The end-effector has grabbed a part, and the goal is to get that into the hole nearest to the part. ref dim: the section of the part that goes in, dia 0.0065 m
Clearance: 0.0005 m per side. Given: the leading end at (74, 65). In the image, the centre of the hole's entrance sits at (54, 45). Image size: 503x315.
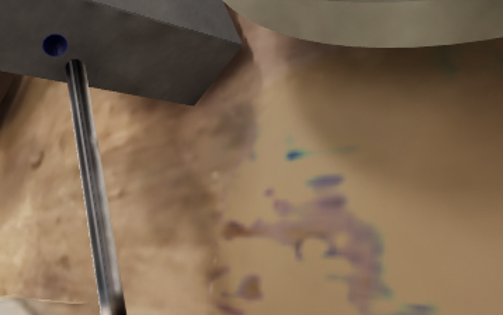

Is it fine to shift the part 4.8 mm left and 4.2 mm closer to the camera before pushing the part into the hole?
Not yet. Tilt the part's back end 3.0° right, pivoting on its leading end. Then make that move, and slide it straight in.
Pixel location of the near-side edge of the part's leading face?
(73, 57)
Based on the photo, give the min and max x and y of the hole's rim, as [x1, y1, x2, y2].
[43, 34, 66, 55]
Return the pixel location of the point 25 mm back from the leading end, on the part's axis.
(84, 129)
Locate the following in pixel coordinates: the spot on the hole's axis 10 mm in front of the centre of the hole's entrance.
(59, 68)
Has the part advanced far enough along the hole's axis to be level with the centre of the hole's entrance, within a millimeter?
No
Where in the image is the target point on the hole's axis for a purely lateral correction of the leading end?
(57, 57)
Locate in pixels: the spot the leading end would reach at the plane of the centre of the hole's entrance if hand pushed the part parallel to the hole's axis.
(71, 53)
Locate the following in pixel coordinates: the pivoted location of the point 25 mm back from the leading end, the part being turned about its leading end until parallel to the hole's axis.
(88, 127)
